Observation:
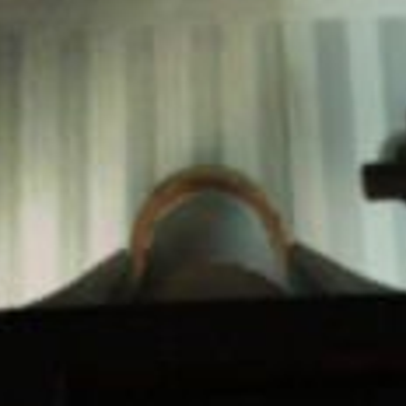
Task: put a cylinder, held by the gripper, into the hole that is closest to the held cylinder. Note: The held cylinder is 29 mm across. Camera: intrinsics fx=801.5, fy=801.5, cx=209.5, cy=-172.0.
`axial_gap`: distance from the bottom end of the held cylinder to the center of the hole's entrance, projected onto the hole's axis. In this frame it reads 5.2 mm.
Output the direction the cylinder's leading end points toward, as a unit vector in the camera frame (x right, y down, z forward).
[-0.01, 0.32, 0.95]

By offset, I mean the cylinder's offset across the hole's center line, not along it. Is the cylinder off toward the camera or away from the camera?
toward the camera

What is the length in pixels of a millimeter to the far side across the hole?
4.4

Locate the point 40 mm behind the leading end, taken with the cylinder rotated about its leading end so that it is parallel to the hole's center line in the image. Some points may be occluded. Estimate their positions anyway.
[209, 322]

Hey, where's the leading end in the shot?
[208, 258]

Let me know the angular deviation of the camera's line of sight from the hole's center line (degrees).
16.3°

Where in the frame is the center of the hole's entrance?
[208, 262]

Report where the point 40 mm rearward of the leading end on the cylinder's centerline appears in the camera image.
[210, 296]

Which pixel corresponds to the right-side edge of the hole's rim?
[274, 261]

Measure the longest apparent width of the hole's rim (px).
143 px

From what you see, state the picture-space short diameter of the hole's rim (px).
130 px

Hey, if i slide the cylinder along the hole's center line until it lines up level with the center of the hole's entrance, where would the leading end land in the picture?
[208, 251]

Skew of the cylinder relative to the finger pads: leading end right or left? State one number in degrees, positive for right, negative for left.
0.0

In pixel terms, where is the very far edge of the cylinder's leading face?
[209, 326]

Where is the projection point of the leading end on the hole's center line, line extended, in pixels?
[208, 269]

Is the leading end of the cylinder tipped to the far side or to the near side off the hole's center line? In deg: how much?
Far side, 6.5°

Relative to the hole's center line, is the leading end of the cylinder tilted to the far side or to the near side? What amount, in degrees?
Far side, 6.5°
